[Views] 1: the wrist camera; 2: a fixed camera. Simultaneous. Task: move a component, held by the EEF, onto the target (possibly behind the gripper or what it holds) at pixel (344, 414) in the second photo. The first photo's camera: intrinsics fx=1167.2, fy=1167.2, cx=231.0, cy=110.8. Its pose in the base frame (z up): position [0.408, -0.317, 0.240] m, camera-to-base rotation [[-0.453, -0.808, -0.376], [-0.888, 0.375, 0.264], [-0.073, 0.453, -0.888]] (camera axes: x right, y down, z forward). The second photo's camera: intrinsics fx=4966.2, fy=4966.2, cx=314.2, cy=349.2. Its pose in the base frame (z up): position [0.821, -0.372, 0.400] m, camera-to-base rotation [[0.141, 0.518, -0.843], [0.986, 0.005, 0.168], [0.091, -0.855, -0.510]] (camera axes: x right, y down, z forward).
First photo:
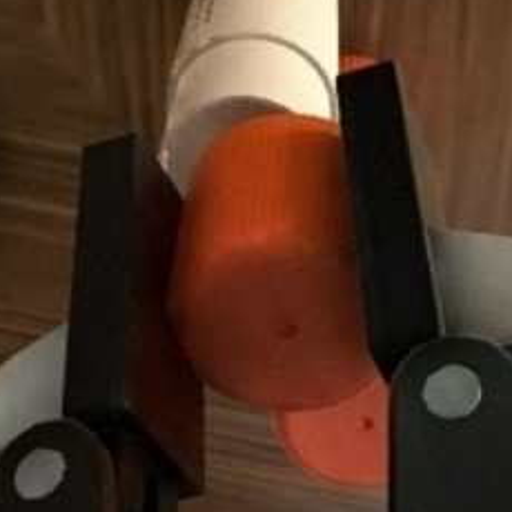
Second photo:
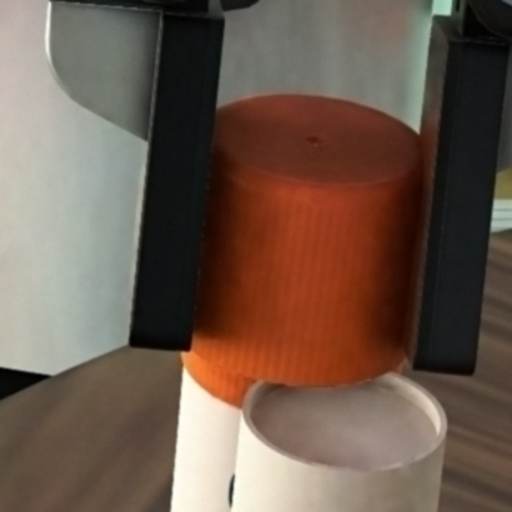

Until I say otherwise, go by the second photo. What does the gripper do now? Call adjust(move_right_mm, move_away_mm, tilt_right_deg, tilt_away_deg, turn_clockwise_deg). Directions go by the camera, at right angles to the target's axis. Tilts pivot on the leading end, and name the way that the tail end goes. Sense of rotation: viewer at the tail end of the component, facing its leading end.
adjust(7.2, -0.3, -2, -4, 0)
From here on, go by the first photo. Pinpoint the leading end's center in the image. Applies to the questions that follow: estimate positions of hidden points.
[292, 203]
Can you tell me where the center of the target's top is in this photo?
[243, 173]
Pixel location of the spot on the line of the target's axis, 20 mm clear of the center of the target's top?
[232, 254]
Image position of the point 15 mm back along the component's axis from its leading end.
[288, 277]
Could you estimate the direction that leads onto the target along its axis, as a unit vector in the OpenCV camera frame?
[0.07, -0.45, 0.89]
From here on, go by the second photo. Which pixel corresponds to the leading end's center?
[290, 331]
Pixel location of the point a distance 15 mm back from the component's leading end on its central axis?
[306, 214]
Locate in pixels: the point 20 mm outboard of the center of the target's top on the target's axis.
[361, 265]
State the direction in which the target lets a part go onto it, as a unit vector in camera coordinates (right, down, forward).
[-0.09, 0.86, 0.51]
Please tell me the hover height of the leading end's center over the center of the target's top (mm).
10.2
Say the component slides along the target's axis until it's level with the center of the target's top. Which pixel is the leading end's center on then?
[282, 406]
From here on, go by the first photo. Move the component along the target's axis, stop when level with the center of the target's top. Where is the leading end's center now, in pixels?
[294, 164]
